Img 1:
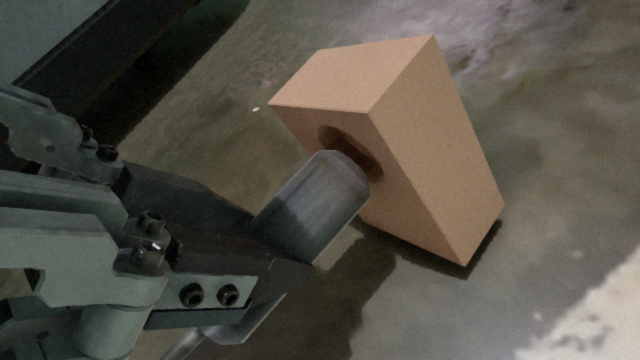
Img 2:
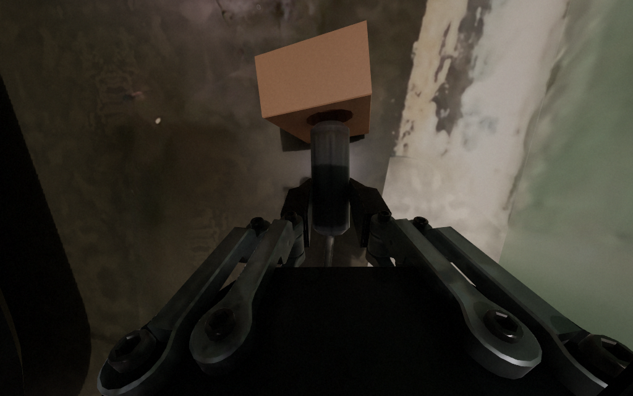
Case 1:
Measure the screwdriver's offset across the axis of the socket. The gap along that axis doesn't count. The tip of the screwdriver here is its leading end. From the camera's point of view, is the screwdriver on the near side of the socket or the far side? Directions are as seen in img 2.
The far side.
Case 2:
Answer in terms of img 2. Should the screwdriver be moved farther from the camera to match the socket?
No
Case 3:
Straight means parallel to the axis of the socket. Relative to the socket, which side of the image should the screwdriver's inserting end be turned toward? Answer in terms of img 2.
Left
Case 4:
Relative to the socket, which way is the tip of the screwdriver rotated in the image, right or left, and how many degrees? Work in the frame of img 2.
Right, 6 degrees
